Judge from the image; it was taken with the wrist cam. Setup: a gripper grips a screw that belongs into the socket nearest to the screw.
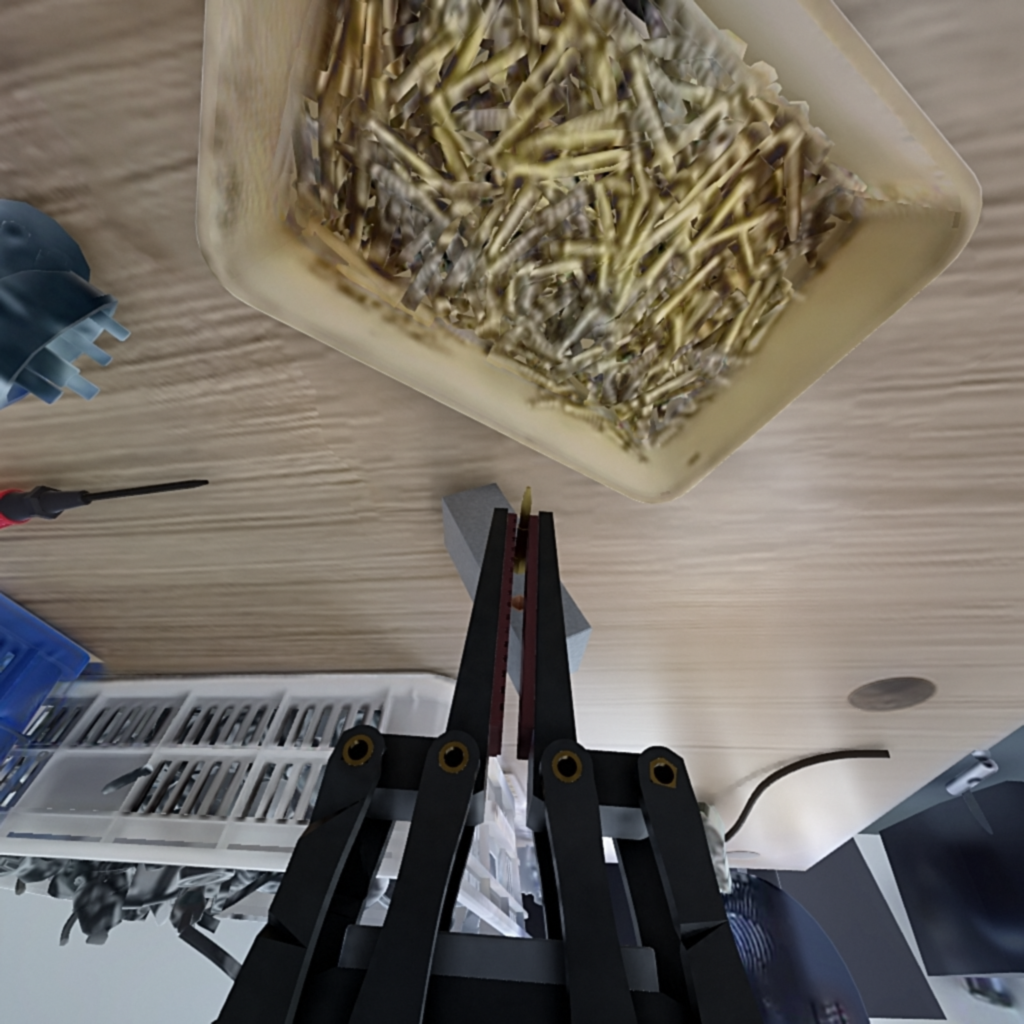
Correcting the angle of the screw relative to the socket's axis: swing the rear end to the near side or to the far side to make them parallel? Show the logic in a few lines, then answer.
If it were straight, the screw would be seen about 38° from end-on
It's seen about 54° from end-on
Its rear end leans 54 - 38 = 16° to the far side, so its leading end points to the near side
Answer: near side
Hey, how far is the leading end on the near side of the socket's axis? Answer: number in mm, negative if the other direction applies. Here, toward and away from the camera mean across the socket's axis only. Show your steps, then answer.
Leading end at (518, 569), socket at (519, 603)
Gap along the axis ≈ 31.7 mm
Pushed straight in, it lands at (512, 617)
Its miss has a component of 15.0 px to the near side
Scale that way ≈ 2.06 px/mm
Offset = 15.0 / 2.06 = 7.3 mm
Answer: 7.3
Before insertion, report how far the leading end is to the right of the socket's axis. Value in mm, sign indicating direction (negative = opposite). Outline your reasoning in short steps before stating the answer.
Leading end at (518, 569), socket at (519, 603)
Gap along the axis ≈ 31.7 mm
Pushed straight in, it lands at (512, 617)
Its miss has a component of 5.2 px left
Scale that way ≈ 2.43 px/mm
Offset = 5.2 / 2.43 = 2.1 mm
Answer: -2.1
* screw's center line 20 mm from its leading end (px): (524, 521)
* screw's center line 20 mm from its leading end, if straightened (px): (522, 531)
